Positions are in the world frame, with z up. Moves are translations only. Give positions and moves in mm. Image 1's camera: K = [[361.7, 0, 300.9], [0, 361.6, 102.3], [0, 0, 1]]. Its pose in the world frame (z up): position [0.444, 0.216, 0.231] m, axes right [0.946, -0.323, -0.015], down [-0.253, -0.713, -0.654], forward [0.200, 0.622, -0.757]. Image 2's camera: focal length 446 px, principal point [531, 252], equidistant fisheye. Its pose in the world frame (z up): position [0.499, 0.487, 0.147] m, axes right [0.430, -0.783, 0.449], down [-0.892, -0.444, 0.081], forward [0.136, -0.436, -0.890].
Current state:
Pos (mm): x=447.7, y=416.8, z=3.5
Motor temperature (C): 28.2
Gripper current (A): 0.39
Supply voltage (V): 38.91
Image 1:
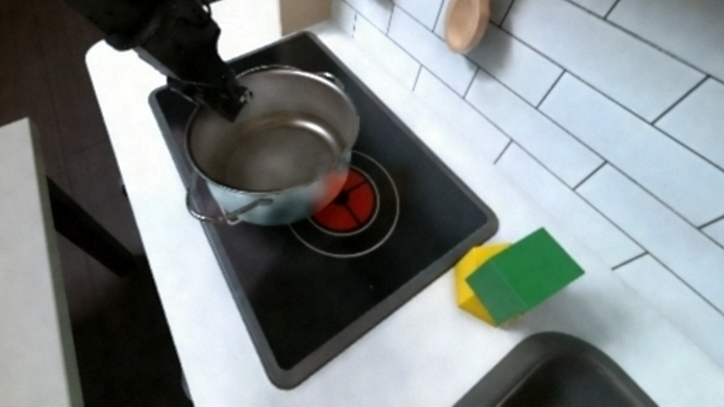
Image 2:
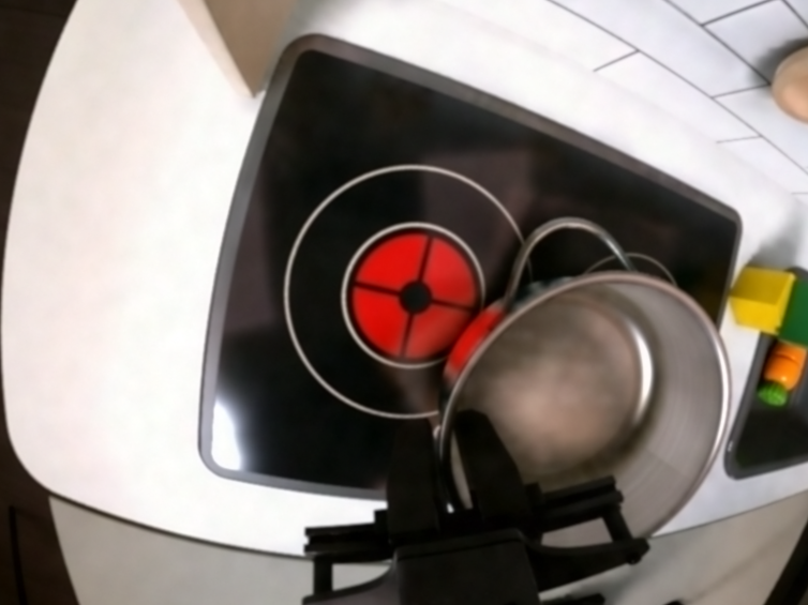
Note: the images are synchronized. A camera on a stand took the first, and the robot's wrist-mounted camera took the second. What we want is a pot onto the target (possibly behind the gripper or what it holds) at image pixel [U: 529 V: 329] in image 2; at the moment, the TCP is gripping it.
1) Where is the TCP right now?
x=447.7, y=416.8, z=3.5
